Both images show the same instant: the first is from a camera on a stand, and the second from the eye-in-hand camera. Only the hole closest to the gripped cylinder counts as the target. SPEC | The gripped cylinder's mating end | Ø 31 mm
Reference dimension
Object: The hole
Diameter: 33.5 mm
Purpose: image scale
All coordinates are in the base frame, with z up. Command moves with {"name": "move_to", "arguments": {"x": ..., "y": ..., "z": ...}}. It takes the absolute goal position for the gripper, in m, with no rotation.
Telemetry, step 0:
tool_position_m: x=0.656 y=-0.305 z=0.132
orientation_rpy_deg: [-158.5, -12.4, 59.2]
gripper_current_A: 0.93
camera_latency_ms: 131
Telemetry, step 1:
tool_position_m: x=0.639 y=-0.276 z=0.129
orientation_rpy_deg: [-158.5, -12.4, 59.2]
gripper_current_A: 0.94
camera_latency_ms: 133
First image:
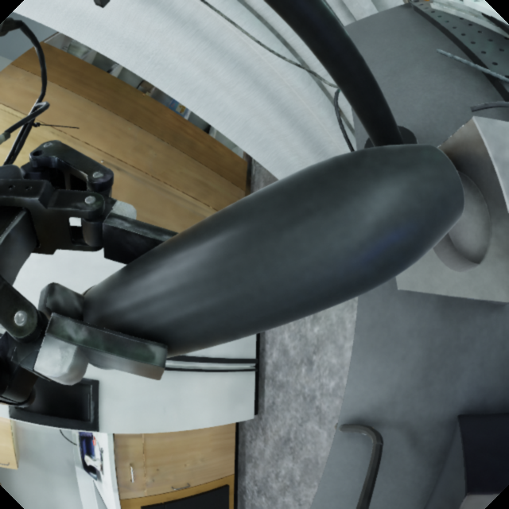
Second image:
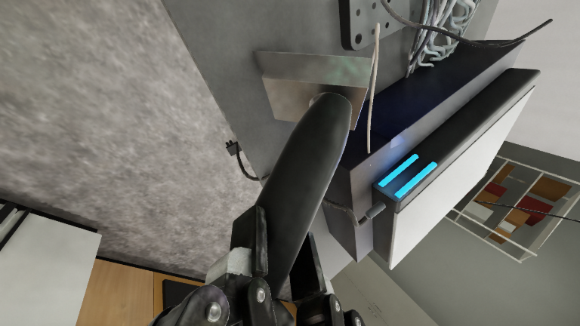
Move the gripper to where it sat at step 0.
{"name": "move_to", "arguments": {"x": 0.656, "y": -0.305, "z": 0.132}}
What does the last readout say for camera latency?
133 ms
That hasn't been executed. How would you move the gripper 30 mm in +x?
{"name": "move_to", "arguments": {"x": 0.669, "y": -0.276, "z": 0.129}}
